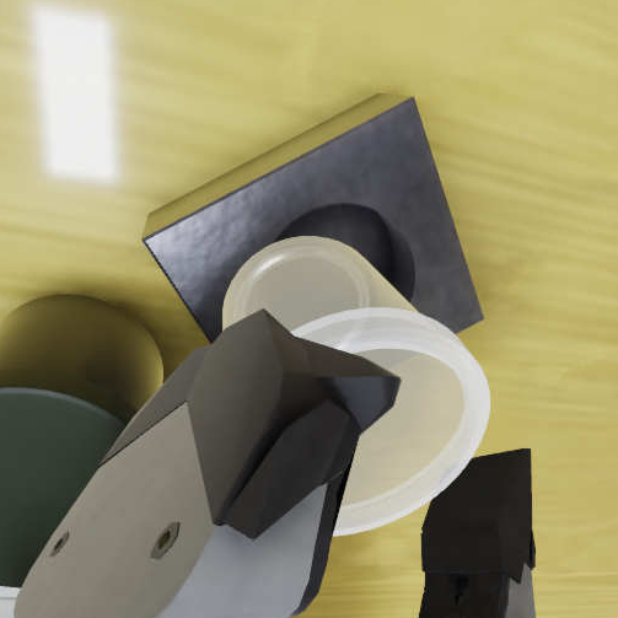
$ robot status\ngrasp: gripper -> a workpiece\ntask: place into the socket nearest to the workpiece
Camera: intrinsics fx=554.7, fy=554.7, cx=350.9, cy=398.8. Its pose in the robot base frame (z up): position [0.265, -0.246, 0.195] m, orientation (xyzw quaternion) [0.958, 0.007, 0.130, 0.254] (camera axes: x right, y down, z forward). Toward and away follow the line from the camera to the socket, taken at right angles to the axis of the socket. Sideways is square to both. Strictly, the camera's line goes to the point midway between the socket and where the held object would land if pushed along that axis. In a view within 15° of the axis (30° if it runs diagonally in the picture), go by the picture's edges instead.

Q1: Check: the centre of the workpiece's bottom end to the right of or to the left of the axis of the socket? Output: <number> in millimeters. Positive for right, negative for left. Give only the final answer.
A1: -13.0
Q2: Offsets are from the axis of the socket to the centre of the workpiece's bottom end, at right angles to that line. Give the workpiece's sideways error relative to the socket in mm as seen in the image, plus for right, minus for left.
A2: -13.0 mm
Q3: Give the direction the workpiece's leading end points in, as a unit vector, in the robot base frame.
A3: [-0.06, 0.17, -0.98]
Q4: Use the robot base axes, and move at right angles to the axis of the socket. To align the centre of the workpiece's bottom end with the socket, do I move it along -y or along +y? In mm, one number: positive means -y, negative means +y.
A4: -1.6
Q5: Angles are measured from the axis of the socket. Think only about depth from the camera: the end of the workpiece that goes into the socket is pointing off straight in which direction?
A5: Toward the camera
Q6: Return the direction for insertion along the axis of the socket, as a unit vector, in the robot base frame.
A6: [0.00, 0.00, -1.00]
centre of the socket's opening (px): (340, 285)
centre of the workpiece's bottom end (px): (302, 308)
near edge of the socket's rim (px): (300, 215)
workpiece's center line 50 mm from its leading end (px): (353, 425)
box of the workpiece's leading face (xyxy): [223, 233, 375, 370]
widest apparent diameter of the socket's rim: 160 px
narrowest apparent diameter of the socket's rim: 148 px
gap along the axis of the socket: 14.9 mm
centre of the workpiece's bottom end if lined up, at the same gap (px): (352, 302)
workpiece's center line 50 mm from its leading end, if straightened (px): (343, 393)
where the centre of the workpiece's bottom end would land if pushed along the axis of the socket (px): (293, 290)
